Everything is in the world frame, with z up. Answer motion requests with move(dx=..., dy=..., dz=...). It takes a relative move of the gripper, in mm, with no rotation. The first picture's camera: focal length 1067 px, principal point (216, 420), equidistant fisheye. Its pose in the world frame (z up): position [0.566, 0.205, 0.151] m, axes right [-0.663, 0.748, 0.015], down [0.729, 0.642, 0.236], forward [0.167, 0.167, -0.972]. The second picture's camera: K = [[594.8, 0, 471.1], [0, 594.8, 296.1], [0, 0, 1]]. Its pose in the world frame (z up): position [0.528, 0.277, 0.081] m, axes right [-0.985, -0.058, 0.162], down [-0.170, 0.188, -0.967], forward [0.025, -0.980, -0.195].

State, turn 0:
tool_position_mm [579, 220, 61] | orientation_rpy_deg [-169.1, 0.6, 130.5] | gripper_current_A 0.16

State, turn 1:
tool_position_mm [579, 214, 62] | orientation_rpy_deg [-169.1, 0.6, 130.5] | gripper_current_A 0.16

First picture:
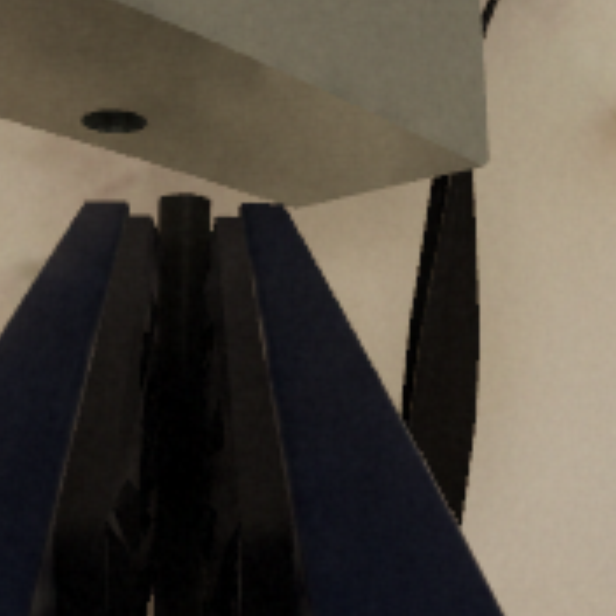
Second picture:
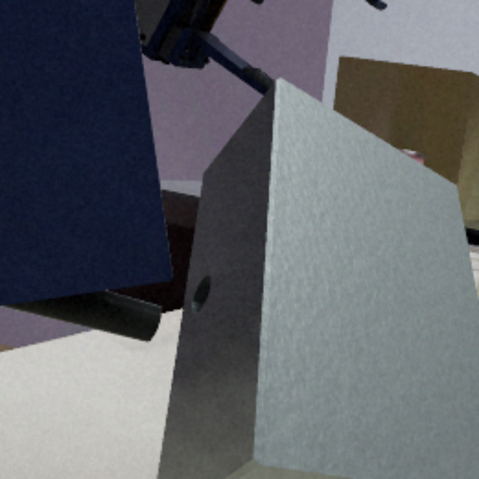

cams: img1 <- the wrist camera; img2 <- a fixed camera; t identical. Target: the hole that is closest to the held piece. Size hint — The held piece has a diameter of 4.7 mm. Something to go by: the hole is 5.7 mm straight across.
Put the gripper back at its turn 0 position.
move(dx=0, dy=6, dz=-1)
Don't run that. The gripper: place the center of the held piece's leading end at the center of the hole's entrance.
move(dx=-1, dy=-9, dz=2)
